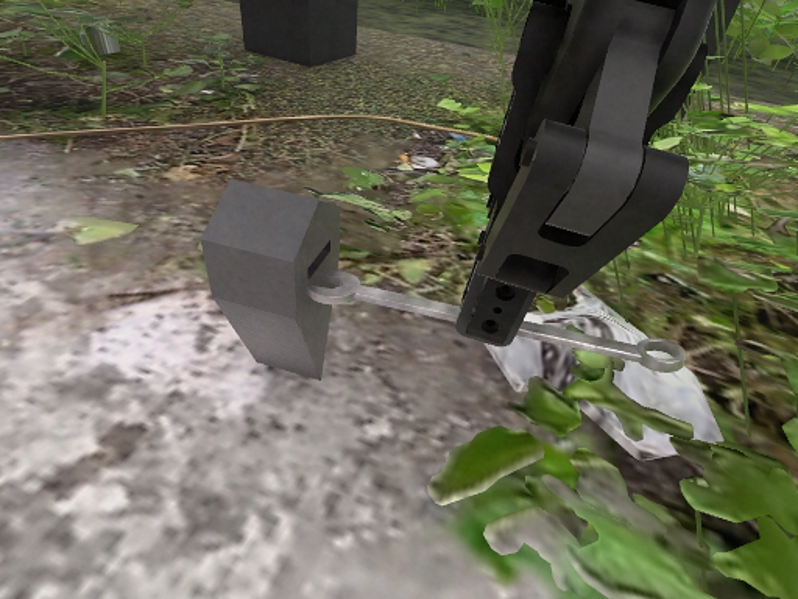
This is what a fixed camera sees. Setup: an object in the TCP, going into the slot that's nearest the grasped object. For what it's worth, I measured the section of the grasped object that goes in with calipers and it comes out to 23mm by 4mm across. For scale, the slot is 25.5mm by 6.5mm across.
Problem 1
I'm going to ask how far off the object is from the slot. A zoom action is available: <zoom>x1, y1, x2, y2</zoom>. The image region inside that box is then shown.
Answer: <zoom>250, 120, 530, 400</zoom>
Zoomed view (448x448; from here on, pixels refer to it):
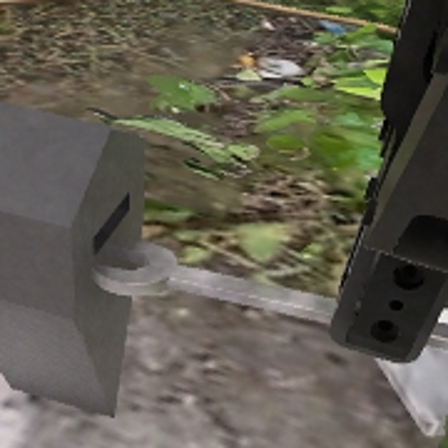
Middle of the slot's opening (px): x=112, y=223
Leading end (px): x=98, y=259
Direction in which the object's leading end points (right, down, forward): [-0.97, -0.21, 0.15]
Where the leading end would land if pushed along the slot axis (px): x=91, y=257
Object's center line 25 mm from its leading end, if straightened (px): x=188, y=282
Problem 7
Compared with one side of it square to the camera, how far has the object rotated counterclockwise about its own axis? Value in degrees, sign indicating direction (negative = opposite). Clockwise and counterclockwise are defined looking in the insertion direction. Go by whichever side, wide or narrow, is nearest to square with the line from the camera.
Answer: +32
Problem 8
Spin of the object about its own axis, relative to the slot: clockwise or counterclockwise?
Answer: Clockwise
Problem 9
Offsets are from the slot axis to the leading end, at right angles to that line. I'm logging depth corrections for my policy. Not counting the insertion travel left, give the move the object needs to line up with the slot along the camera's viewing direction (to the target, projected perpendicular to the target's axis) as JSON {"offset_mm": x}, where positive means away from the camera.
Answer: {"offset_mm": 9.6}
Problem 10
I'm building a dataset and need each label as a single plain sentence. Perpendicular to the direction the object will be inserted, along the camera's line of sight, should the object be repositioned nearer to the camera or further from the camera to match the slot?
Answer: It should be repositioned further from the camera.
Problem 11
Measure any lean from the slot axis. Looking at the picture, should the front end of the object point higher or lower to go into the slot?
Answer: higher
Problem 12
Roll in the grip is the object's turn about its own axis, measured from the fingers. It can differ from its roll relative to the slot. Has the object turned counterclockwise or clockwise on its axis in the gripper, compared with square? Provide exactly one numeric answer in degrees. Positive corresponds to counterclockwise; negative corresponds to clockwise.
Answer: -9
